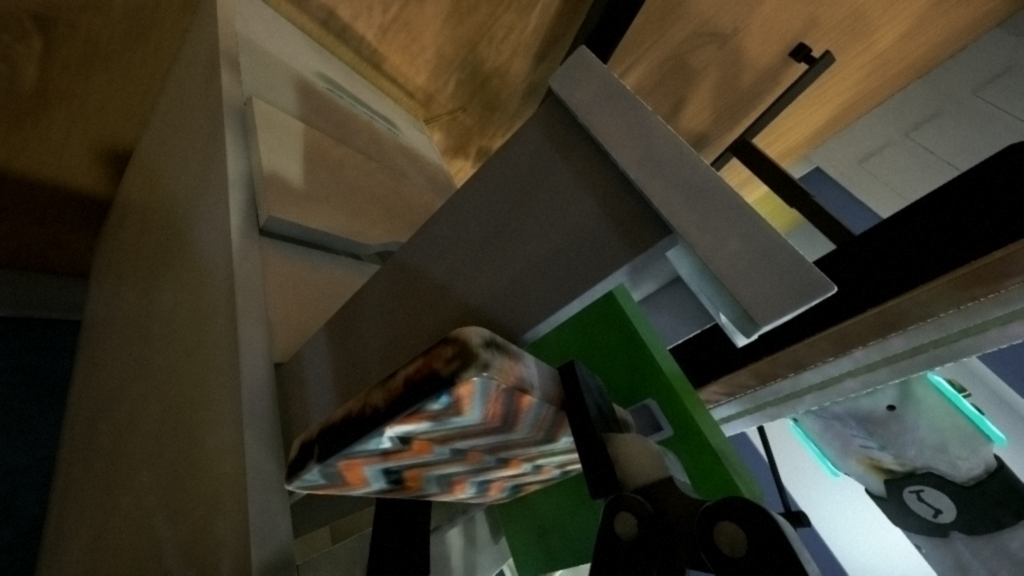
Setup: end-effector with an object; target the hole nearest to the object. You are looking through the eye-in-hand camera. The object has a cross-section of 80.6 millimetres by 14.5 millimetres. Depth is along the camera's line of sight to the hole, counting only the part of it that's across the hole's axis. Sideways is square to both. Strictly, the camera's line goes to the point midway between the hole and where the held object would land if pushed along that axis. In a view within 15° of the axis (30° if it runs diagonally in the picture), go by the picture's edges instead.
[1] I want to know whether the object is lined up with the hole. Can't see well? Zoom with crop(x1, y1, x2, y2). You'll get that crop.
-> crop(310, 126, 760, 576)
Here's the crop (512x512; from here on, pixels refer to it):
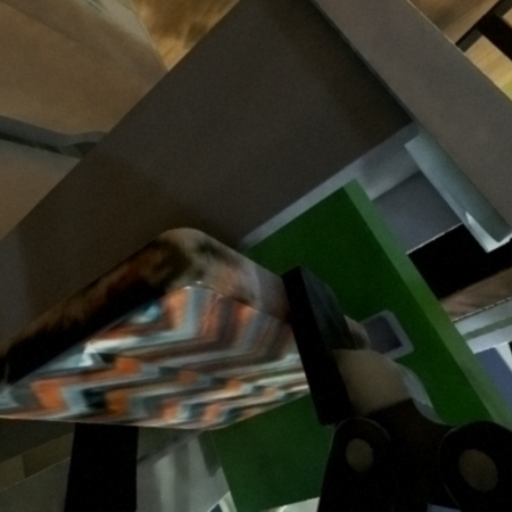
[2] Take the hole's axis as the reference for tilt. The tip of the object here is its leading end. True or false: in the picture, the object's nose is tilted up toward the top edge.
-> False
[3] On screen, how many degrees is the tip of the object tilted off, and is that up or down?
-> 19°, down
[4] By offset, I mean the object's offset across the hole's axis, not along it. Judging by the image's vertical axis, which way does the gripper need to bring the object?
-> Down
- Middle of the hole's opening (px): (317, 366)
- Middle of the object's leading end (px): (287, 381)
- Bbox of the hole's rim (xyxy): [249, 312, 406, 410]
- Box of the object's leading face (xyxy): [215, 327, 378, 429]
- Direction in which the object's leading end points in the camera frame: [0.60, 0.46, 0.65]
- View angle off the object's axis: 30 deg
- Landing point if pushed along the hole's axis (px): (318, 362)
